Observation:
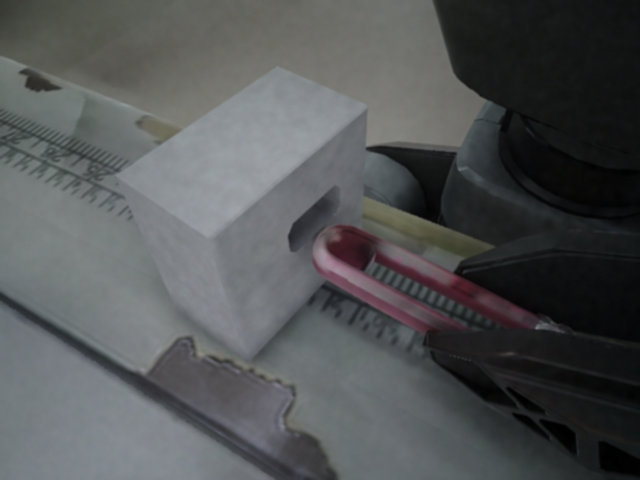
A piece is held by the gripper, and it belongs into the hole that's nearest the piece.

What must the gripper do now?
Swing the piece's tail end 3 degrees down in the image and 9 degrees closer to the camera, pivoting on its leading end. Roll it 5 degrees counterclockwise, as seen from its tail end. Shift the piece 4.8 mm up in the image and 4.1 mm closer to the camera. Then push it straight in.

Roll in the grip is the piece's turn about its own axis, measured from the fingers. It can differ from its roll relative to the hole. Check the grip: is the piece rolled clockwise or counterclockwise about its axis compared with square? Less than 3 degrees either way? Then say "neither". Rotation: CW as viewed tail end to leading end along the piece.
clockwise

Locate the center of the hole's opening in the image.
(315, 218)

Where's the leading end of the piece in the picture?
(318, 239)

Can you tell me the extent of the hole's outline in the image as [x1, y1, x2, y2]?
[287, 185, 340, 251]

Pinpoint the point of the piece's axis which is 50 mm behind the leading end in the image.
(479, 324)

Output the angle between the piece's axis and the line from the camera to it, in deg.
74 degrees

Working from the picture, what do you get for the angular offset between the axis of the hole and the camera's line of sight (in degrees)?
64 degrees

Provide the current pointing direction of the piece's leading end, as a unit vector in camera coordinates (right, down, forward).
[-0.85, -0.44, 0.28]

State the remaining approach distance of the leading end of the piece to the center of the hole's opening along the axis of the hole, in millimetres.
2.3 mm

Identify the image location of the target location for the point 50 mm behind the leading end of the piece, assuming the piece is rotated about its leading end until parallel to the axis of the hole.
(474, 332)

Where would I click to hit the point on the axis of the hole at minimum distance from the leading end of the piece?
(321, 222)

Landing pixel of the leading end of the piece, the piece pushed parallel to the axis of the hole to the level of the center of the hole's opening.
(312, 236)
